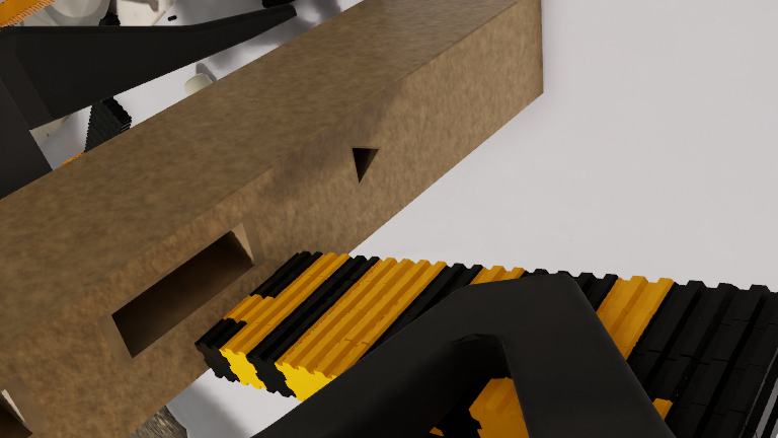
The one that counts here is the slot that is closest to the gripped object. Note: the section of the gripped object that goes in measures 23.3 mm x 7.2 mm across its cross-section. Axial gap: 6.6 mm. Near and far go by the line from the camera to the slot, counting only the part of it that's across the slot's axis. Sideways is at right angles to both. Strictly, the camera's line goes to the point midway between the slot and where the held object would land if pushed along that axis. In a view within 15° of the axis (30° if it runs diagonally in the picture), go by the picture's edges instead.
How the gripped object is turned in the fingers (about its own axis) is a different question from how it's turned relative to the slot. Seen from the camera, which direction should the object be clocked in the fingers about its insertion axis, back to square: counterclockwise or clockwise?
clockwise
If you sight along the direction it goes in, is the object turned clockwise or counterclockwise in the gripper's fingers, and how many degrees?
Counterclockwise, 1.9 degrees
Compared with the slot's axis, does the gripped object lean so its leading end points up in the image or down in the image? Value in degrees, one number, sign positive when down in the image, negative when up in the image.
10.7
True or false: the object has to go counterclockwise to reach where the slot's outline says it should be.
False.
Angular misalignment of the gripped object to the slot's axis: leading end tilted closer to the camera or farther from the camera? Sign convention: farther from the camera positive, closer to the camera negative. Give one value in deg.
12.4
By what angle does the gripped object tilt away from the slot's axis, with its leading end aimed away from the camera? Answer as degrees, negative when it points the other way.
12.4
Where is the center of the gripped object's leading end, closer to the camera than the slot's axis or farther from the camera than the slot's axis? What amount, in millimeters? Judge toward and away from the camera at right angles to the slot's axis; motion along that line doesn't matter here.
8.7 mm farther
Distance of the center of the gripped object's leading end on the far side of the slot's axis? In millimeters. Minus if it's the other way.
8.7
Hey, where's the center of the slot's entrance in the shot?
(189, 288)
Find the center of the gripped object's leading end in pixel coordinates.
(256, 311)
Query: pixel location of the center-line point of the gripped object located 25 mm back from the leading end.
(368, 331)
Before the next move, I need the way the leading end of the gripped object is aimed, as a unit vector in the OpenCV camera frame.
[-0.72, -0.02, 0.69]
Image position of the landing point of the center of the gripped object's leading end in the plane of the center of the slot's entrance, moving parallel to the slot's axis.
(229, 297)
